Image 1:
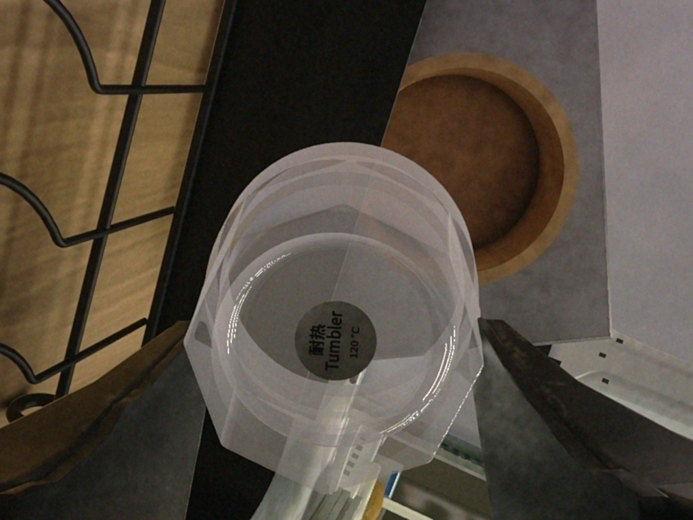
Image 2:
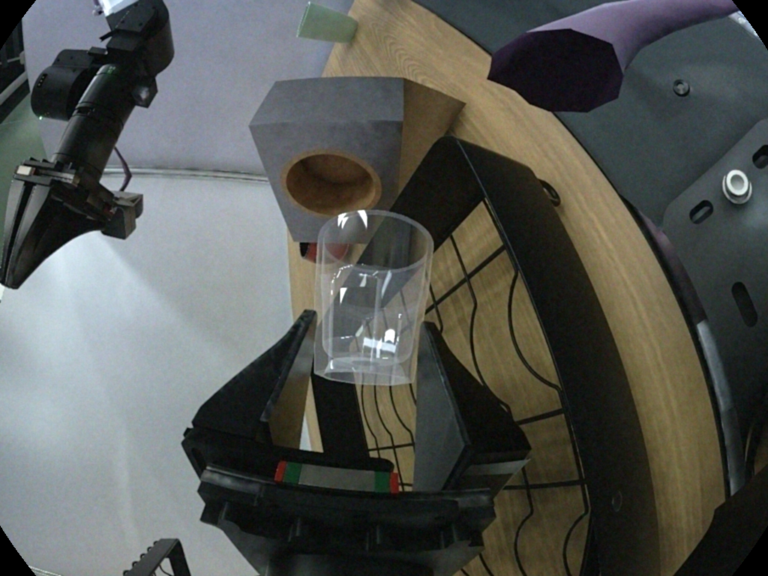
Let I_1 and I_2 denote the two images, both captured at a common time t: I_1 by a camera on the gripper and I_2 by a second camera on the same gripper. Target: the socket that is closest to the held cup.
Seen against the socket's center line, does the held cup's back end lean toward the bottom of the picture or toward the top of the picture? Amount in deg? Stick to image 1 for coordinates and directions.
up, 1 deg

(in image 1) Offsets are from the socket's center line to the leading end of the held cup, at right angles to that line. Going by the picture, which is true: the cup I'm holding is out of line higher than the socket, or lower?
lower

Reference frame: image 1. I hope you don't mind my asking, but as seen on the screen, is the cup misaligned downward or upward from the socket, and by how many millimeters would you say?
Downward, 21.1 mm

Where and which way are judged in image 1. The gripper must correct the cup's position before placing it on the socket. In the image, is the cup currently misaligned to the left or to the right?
To the left

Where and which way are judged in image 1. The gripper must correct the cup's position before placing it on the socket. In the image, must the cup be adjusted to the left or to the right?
To the right
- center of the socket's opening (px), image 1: (460, 172)
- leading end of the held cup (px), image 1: (344, 272)
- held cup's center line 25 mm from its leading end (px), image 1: (342, 292)
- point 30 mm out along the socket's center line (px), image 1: (472, 179)
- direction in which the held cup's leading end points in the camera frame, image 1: [0.02, -0.16, 0.99]
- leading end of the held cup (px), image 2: (375, 246)
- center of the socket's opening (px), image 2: (330, 188)
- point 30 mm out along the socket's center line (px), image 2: (323, 220)
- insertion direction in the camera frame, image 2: [0.05, -0.90, 0.42]
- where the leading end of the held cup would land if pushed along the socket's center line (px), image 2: (381, 171)
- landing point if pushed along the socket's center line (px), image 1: (350, 238)

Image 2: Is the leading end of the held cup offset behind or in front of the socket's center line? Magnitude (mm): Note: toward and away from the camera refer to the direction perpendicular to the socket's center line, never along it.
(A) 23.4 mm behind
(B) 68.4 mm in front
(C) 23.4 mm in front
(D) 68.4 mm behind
C

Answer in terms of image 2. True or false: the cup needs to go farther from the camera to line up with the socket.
True
